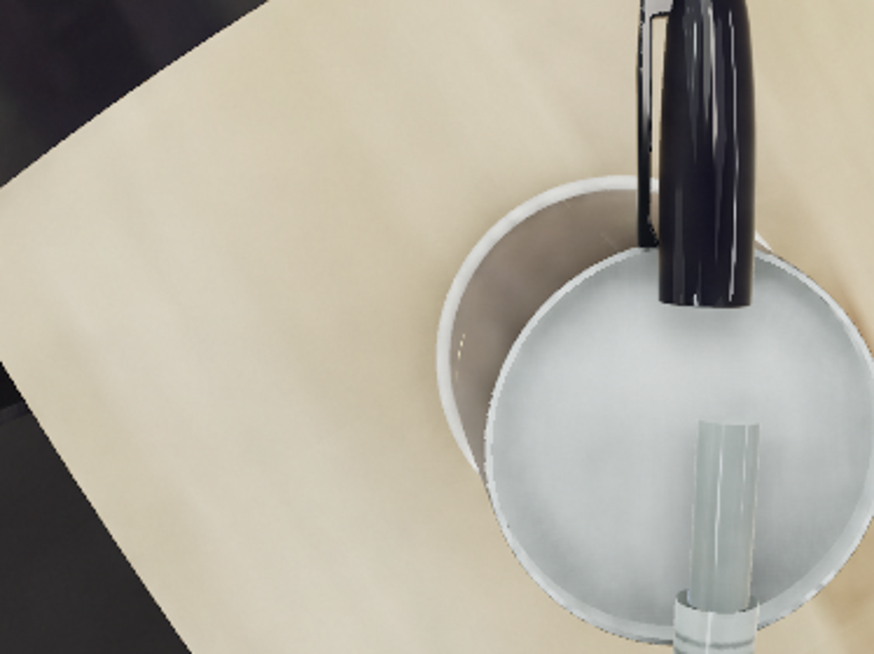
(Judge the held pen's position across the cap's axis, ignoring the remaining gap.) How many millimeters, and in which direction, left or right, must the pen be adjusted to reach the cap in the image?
3.9 mm, left
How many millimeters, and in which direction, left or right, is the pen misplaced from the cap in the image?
3.9 mm, right
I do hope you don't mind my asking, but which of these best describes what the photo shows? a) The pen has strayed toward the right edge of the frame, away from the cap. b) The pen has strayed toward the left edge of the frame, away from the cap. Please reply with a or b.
a
